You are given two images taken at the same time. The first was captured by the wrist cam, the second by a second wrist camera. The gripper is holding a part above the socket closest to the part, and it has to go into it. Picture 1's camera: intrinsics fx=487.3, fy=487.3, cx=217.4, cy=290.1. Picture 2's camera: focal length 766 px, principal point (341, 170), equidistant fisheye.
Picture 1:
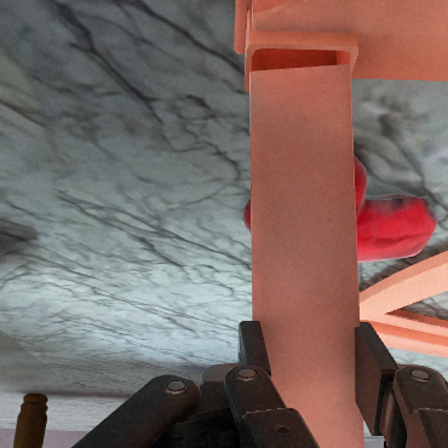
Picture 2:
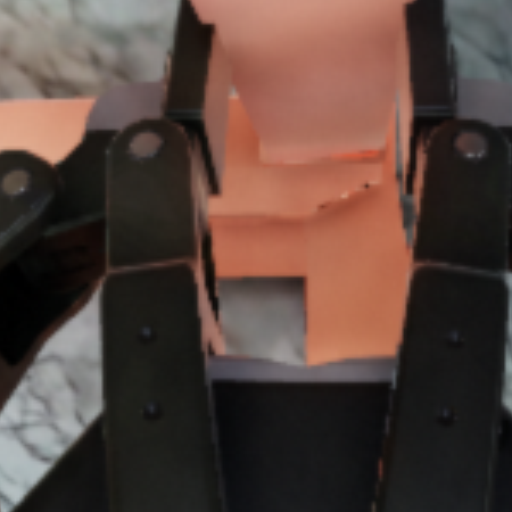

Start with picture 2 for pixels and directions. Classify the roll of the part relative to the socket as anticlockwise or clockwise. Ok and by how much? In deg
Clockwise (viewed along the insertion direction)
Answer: 7° anticlockwise

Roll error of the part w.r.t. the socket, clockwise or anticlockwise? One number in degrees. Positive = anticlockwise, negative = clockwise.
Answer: 7

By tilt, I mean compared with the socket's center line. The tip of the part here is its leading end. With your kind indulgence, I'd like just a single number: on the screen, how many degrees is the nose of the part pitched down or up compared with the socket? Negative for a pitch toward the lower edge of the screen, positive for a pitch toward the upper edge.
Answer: -14°

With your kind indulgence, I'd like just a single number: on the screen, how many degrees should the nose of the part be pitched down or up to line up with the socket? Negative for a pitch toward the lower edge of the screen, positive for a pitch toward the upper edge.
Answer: +14°

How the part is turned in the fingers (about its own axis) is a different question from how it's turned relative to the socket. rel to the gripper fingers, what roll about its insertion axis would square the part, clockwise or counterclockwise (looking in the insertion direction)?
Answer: clockwise

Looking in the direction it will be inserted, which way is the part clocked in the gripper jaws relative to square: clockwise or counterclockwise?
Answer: Counterclockwise

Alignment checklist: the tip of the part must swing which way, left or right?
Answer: left

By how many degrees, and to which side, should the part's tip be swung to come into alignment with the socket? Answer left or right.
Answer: 2 degrees, left
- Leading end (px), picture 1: (298, 82)
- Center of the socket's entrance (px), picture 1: (298, 70)
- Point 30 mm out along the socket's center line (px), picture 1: (301, 135)
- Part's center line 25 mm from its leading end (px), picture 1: (299, 146)
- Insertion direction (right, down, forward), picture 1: [0.03, -0.93, 0.36]
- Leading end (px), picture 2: (324, 125)
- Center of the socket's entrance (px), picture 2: (323, 126)
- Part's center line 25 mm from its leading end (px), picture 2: (321, 103)
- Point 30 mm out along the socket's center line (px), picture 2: (324, 127)
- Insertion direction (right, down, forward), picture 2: [-0.03, -0.07, 1.00]
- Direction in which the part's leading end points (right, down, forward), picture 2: [0.01, 0.18, 0.98]
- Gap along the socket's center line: 0.0053 m
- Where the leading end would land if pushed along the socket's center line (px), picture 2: (323, 125)
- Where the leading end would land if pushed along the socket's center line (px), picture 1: (298, 71)

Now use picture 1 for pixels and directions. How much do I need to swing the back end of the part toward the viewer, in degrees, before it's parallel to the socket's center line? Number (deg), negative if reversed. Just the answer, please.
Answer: 15

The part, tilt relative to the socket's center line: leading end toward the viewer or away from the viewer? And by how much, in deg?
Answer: 15° toward
